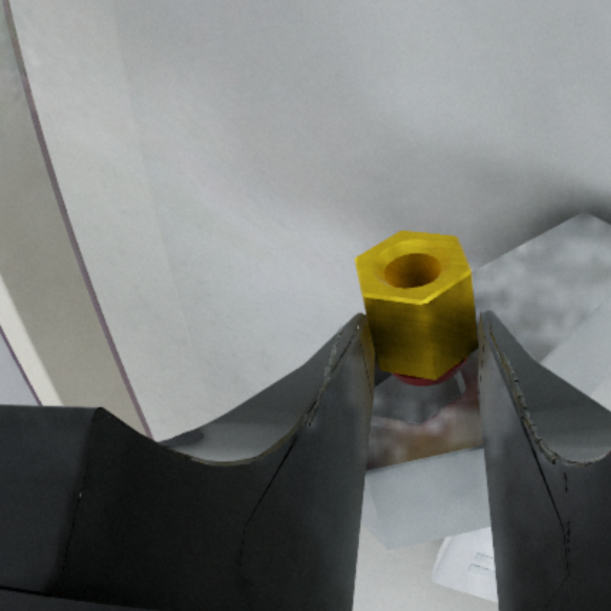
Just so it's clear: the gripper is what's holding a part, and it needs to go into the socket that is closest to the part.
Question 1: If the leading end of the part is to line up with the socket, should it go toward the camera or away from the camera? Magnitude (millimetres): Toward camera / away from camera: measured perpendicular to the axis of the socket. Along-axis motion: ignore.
Toward, 3 mm

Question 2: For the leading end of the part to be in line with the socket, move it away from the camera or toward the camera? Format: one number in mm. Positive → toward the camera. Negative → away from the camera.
+3

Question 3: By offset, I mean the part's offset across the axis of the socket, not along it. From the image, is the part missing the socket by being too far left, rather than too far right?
No
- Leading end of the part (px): [426, 357]
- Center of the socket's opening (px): [408, 379]
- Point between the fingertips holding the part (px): [422, 305]
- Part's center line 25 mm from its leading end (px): [412, 270]
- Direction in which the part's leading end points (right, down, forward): [0.10, 0.70, 0.71]
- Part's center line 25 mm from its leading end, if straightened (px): [414, 270]
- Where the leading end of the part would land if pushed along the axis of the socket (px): [427, 365]
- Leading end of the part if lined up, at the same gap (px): [406, 370]
